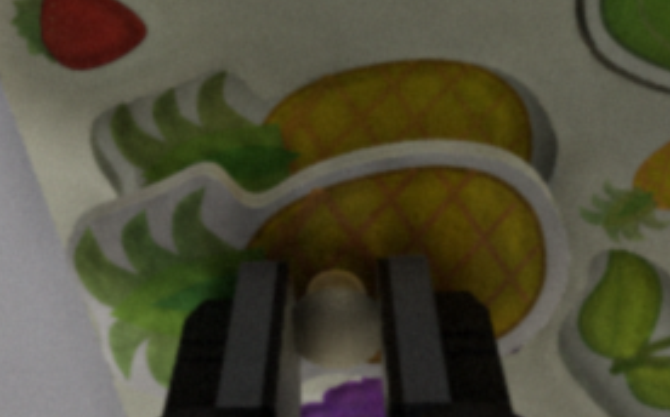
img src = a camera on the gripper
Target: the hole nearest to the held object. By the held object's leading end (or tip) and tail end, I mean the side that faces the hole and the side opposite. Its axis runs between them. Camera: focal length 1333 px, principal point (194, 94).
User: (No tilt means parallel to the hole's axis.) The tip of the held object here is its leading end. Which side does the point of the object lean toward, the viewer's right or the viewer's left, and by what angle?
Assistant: The viewer's left, 4°
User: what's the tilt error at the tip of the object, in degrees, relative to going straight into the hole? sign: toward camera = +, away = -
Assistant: -8°
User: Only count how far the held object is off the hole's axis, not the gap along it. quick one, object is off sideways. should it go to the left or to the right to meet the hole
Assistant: to the left
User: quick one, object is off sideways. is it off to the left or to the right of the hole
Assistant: to the right
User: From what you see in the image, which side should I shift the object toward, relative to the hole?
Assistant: The left
